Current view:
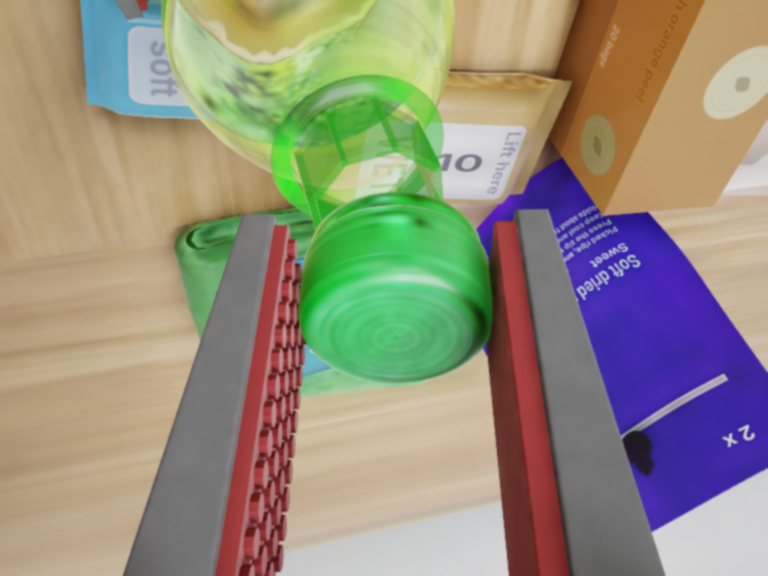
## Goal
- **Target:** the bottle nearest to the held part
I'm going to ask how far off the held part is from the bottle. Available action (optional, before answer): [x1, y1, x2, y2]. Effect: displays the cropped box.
[250, 110, 550, 410]
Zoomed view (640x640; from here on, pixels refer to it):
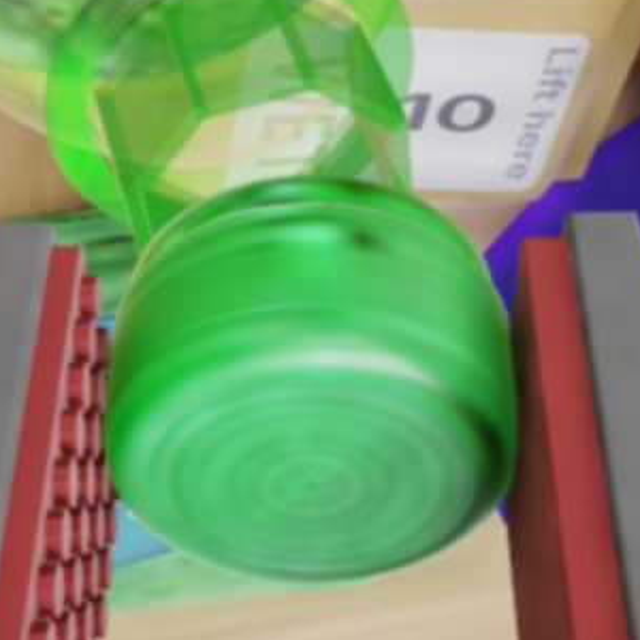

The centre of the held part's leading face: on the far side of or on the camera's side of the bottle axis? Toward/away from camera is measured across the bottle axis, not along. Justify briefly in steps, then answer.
Leading end at (311, 307), bottle at (274, 202)
Gap along the axis ≈ 9.0 mm
Pushed straight on, it lands at (281, 230)
Its miss has a component of 28.9 px away from the camera
Scale that way ≈ 8.92 px/mm
Offset = 28.9 / 8.92 = 3.2 mm
Answer: far side

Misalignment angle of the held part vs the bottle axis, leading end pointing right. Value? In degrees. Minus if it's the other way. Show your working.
Leading end at (311, 307)
10 mm back along its center line: (311, 407)
If it were straight, that would be at (347, 402)
The difference has a component of 35.7 px left
At about 13.68 px/mm, that's 35.7 / 13.68 = 2.6 mm
Its rear end leans asin(2.6 / 10) = 15° that way, so its leading end points right
Answer: 15

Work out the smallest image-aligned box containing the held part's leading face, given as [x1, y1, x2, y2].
[130, 171, 493, 420]

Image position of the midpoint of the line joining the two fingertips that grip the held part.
(310, 362)

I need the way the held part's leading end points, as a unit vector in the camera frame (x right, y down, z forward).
[0.01, -0.76, 0.64]

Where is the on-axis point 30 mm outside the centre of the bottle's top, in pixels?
(387, 495)

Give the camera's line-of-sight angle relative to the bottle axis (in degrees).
44

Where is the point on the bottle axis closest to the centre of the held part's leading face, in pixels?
(304, 279)
